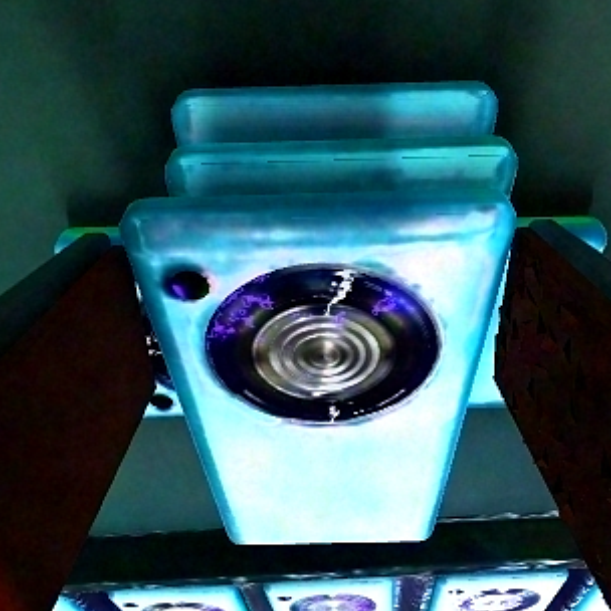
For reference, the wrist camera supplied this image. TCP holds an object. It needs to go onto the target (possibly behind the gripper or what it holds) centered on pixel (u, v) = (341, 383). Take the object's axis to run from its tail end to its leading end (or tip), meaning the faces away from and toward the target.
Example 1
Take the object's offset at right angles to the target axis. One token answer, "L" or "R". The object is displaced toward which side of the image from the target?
L
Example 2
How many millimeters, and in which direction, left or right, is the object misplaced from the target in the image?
4 mm, left
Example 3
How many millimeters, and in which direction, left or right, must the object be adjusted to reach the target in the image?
4 mm, right
